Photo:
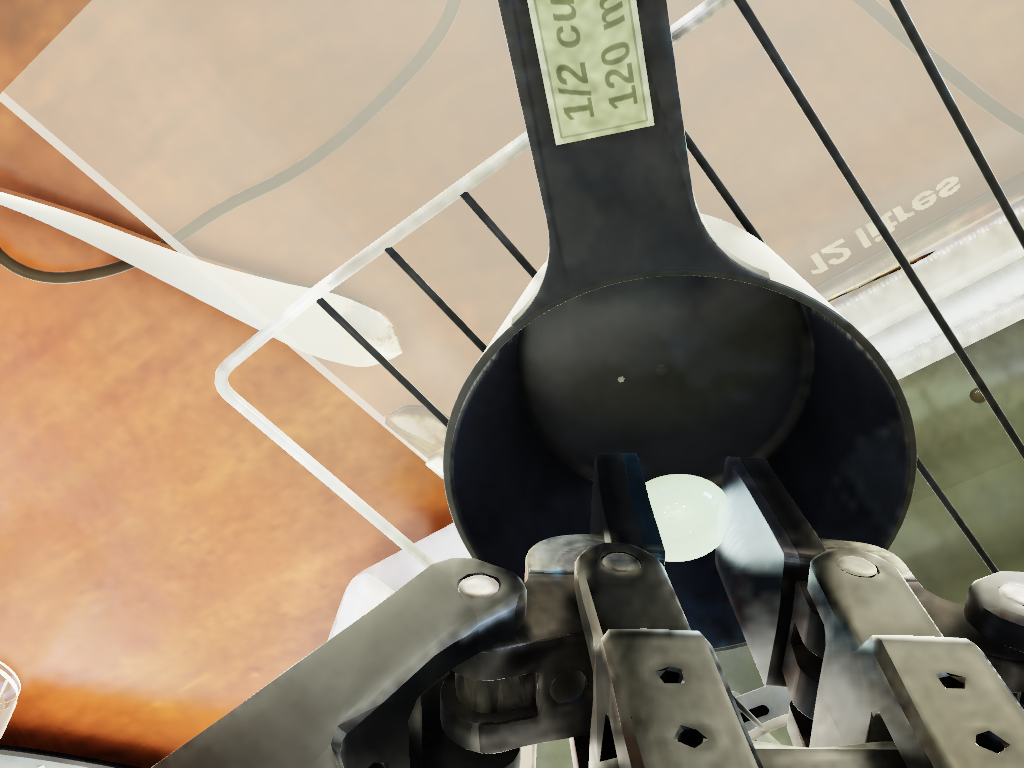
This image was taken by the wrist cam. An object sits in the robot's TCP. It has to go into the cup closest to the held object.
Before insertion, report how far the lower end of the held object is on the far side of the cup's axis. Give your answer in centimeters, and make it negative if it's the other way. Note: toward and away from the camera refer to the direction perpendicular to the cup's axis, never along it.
-0.09
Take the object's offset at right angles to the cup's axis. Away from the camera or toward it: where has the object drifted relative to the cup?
Toward it
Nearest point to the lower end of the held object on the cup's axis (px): [675, 505]
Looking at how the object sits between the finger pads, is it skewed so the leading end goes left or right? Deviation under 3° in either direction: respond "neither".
neither
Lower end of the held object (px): [674, 501]
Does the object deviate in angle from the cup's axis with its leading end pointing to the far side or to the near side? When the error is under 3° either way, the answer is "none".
Near side
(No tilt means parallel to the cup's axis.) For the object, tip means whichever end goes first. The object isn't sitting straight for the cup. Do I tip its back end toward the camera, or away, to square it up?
Toward
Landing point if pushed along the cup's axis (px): [673, 489]
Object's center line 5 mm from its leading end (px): [677, 523]
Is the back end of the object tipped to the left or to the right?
right
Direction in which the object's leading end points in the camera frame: [0.00, -0.67, 0.74]
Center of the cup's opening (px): [674, 493]
